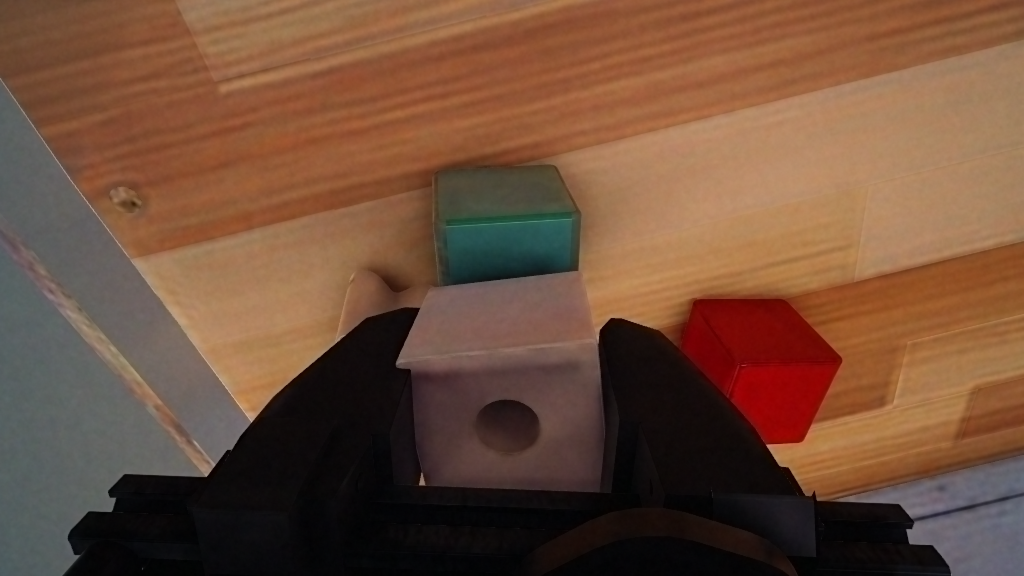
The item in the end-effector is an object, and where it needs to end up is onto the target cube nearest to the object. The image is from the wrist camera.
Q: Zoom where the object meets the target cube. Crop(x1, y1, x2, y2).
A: crop(290, 130, 710, 550)
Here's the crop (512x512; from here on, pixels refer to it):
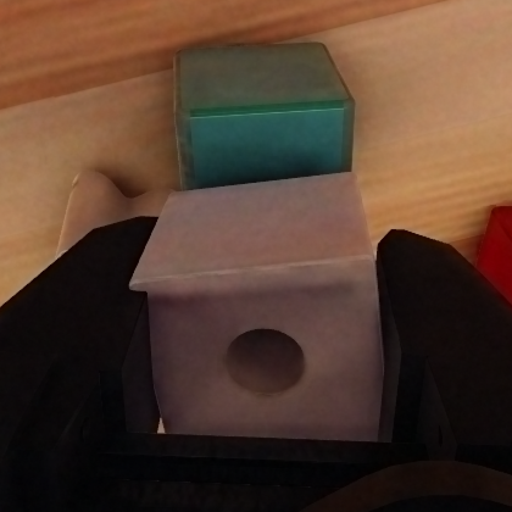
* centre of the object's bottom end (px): (273, 260)
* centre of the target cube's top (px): (268, 186)
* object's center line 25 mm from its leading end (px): (267, 352)
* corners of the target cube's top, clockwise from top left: (175, 112), (357, 101), (348, 248), (189, 261)
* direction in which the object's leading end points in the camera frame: [0.04, -0.40, 0.92]
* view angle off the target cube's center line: 33°
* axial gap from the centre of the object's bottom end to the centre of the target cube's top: 0.8 cm
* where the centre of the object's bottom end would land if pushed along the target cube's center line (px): (267, 230)
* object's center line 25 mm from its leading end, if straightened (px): (295, 374)
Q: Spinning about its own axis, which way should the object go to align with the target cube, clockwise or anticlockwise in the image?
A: It should go clockwise.
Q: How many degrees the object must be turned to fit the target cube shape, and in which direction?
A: 7° clockwise
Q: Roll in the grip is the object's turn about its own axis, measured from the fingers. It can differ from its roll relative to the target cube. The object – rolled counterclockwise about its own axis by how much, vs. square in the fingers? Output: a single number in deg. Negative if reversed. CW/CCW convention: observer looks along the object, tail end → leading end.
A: 9
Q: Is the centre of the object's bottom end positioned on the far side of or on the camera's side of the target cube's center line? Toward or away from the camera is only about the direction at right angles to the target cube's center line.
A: far side
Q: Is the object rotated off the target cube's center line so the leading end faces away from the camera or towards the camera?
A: away
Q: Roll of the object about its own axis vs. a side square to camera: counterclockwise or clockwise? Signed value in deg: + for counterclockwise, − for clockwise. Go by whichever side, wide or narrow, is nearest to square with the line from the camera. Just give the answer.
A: 11
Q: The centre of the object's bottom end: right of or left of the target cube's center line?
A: left
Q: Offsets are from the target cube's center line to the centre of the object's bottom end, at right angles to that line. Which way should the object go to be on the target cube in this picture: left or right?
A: right
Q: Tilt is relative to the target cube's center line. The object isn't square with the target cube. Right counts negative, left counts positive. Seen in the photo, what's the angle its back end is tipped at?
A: 7°
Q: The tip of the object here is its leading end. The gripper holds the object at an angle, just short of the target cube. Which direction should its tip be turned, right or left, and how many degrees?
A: Left, 7 degrees
